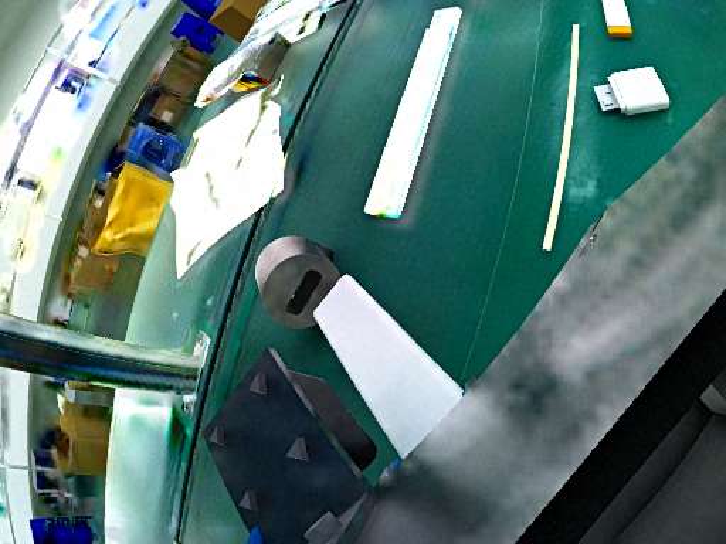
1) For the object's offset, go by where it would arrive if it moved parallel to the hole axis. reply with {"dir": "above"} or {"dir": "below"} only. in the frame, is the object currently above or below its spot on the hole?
{"dir": "above"}
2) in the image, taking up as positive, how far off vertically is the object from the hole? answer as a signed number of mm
+12.5 mm
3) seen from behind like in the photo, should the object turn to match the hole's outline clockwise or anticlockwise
anticlockwise
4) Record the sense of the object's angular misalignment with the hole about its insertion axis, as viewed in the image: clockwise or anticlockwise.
clockwise
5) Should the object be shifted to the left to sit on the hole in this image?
Yes
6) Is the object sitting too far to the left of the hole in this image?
No
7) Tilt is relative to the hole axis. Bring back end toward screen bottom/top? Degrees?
Toward screen bottom, 2°
